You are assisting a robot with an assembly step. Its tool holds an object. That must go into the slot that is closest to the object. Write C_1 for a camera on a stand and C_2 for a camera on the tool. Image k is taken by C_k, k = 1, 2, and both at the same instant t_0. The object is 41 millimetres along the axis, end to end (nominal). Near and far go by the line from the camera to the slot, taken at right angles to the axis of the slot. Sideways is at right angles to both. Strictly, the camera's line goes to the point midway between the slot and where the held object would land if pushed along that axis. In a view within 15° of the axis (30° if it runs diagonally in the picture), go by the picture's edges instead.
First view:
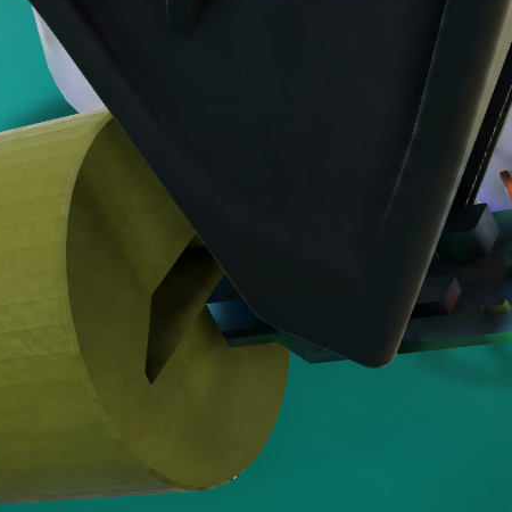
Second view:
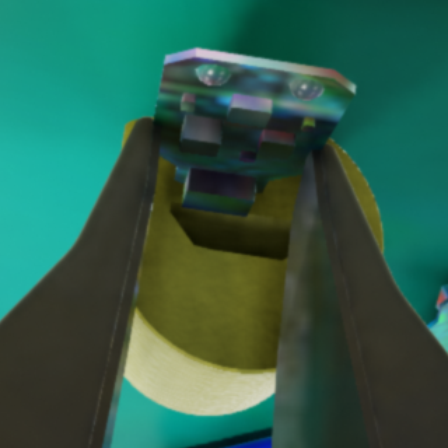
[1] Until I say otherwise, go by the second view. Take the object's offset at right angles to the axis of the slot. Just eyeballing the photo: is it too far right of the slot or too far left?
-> It's too far left.
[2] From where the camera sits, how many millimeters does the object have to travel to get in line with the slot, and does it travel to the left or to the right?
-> 6 mm, to the right
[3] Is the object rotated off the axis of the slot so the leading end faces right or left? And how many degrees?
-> Right, 0.7 degrees
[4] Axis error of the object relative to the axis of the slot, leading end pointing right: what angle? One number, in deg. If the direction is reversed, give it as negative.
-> 0.7
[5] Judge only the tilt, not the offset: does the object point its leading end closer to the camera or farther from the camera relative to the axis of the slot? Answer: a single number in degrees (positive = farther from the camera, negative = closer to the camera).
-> -0.5
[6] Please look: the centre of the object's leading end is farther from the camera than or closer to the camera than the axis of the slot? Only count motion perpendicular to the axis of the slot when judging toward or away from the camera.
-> Farther
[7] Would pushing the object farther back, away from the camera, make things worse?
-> Yes
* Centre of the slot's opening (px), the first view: (185, 291)
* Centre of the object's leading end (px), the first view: (230, 295)
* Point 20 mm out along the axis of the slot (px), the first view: (377, 261)
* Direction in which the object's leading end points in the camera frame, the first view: [-0.71, 0.17, 0.68]
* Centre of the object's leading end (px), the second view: (215, 197)
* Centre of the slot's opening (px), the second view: (249, 234)
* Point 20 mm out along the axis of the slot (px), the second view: (275, 190)
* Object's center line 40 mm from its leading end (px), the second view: (262, 79)
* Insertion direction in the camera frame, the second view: [-0.09, 0.29, 0.95]
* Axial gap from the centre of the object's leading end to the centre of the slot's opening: 1 mm
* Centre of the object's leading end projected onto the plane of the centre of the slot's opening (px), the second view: (215, 198)
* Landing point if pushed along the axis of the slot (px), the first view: (224, 296)
